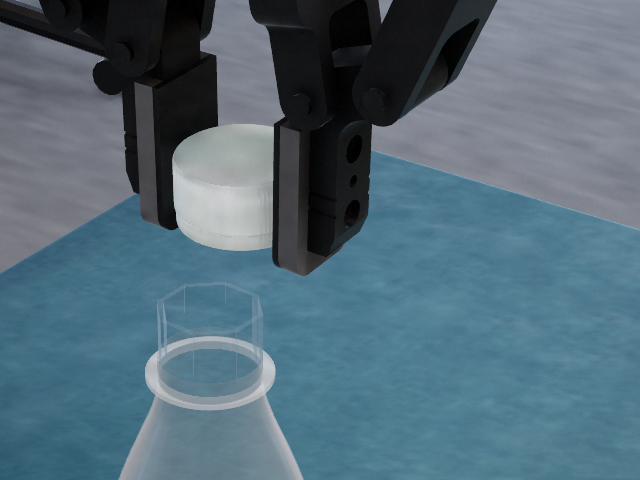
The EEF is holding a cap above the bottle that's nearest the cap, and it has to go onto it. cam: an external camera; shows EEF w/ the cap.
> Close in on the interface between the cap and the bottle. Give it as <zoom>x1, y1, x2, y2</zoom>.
<zoom>20, 90, 340, 410</zoom>
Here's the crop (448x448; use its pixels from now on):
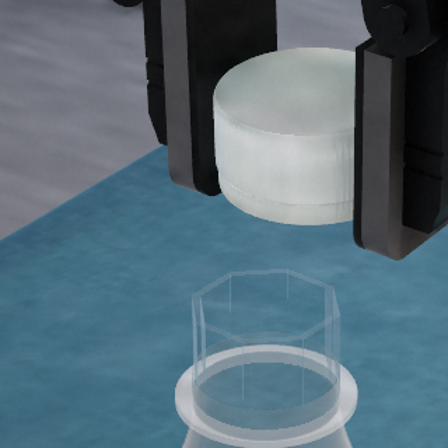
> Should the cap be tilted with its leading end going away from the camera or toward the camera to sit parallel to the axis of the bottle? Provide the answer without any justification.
toward
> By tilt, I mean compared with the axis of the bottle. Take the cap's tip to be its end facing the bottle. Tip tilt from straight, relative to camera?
2° away from the camera.
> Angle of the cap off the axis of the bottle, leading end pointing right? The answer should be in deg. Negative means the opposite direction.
1
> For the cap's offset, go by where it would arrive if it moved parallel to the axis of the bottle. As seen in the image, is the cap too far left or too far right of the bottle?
Too far right
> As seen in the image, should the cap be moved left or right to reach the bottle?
Left
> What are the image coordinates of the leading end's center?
(312, 178)
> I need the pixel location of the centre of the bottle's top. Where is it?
(265, 305)
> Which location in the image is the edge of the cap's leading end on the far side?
(311, 134)
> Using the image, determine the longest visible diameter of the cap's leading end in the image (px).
187 px
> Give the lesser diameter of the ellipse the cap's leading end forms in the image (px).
91 px
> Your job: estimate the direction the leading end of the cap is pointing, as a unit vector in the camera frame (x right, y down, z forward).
[0.00, 0.86, 0.50]
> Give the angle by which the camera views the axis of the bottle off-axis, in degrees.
60°
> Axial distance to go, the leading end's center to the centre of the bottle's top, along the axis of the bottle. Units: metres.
0.0240 m
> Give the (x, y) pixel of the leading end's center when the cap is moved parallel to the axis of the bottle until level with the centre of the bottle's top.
(312, 305)
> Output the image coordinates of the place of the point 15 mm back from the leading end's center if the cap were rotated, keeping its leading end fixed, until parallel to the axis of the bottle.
(312, 96)
